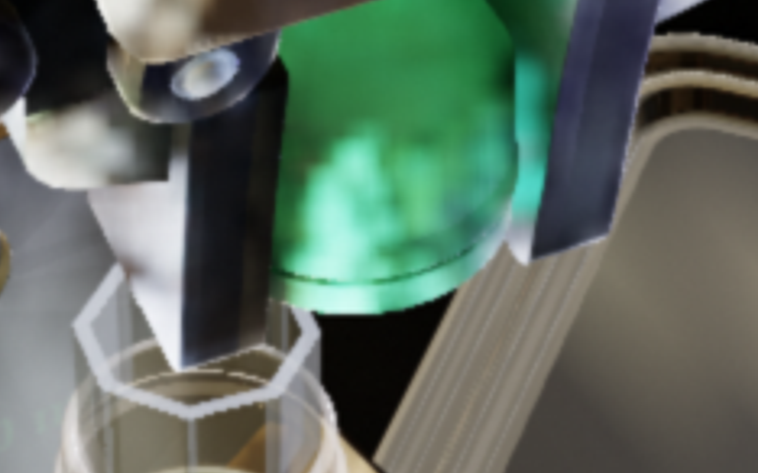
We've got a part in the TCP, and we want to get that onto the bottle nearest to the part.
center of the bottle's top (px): (196, 328)
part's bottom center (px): (354, 207)
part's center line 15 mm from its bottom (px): (351, 67)
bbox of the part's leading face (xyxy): [201, 105, 512, 315]
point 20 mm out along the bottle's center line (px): (191, 155)
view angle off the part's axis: 47 degrees
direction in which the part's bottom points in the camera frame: [0.13, 0.71, 0.69]
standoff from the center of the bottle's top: 13.8 mm
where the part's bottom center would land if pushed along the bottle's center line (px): (352, 326)
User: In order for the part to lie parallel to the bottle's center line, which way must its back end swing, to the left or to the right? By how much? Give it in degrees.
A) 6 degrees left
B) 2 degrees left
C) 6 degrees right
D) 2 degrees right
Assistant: D
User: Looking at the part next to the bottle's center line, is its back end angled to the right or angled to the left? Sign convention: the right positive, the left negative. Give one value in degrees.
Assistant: -2
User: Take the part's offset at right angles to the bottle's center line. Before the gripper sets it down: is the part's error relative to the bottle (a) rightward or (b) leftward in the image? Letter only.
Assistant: a
